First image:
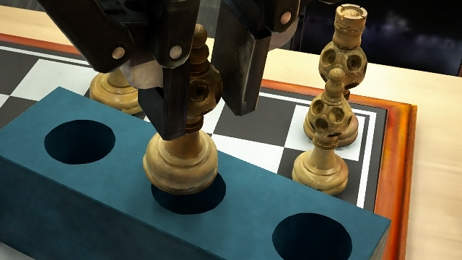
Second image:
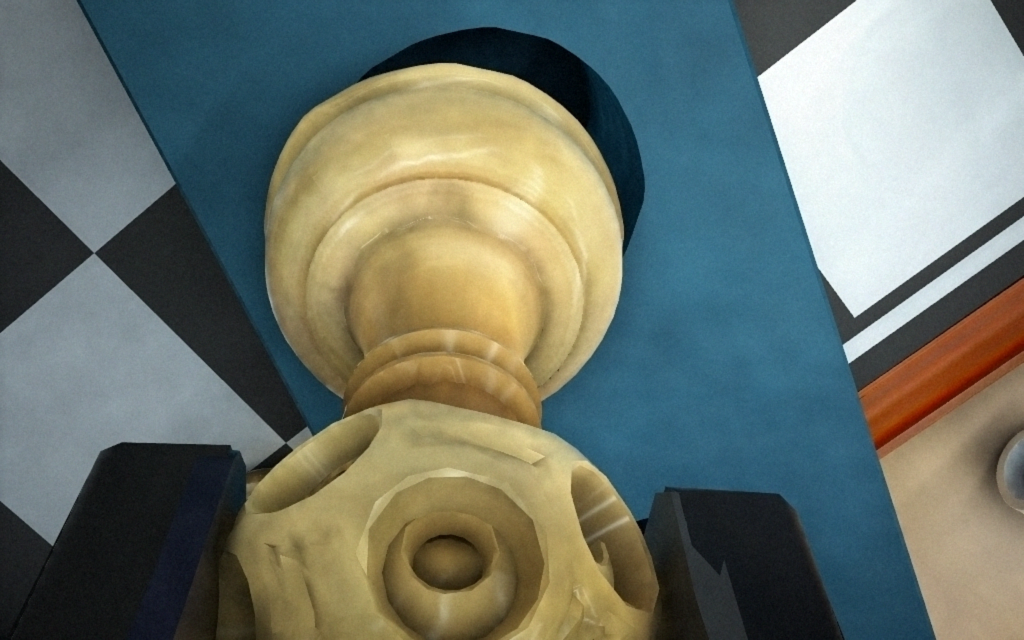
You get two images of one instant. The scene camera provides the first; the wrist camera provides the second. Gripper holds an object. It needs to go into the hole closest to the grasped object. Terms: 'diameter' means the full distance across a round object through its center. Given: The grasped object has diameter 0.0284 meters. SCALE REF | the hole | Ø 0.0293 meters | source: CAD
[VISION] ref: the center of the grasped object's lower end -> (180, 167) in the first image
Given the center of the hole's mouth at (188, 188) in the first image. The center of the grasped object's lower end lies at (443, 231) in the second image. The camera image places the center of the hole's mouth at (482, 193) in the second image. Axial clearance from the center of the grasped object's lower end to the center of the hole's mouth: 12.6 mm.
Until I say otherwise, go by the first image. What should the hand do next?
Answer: Tilt the object's back end 4 degrees to the left and 9 degrees further from the camera, pivoting on its leading end. Move the object 3.3 mm to the right and 2.0 mm further from the camera. Then slide it straight in.
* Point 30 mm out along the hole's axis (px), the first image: (190, 127)
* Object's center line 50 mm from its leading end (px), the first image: (191, 69)
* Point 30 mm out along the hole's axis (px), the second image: (505, 313)
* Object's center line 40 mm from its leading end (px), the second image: (431, 583)
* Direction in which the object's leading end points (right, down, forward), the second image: [-0.04, -0.51, 0.86]
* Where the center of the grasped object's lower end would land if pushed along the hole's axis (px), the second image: (440, 189)
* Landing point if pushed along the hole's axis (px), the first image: (180, 191)
